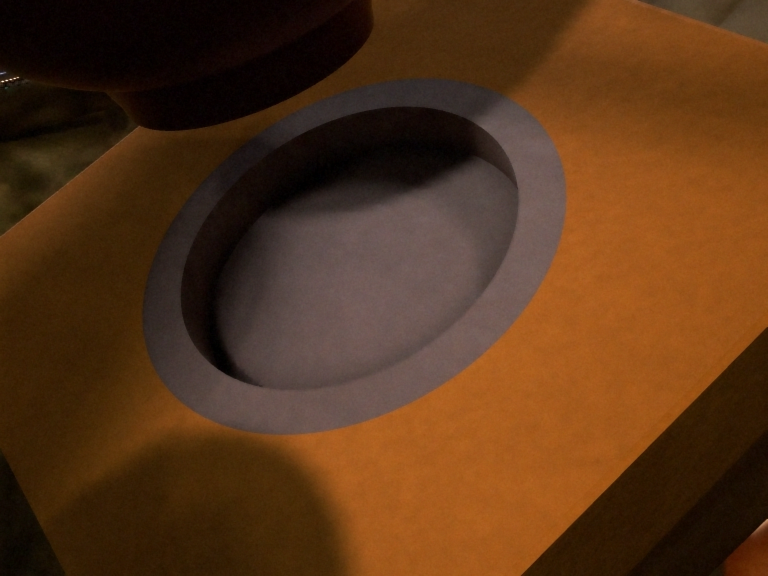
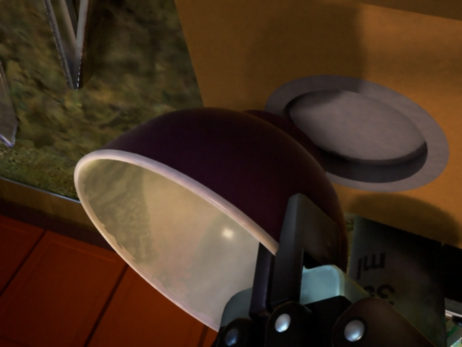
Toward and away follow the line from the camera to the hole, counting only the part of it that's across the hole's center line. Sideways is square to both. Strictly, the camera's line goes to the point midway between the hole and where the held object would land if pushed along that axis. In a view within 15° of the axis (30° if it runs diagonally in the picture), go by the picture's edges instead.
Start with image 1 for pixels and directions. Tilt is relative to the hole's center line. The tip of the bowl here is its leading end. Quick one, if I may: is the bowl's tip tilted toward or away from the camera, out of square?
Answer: Toward
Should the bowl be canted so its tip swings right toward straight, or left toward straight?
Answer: Right
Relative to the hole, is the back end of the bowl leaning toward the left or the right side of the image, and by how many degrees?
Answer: Toward the right side, 7 degrees
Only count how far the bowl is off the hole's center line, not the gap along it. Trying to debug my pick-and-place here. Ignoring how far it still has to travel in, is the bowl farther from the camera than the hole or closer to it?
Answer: Farther
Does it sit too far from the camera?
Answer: Yes.
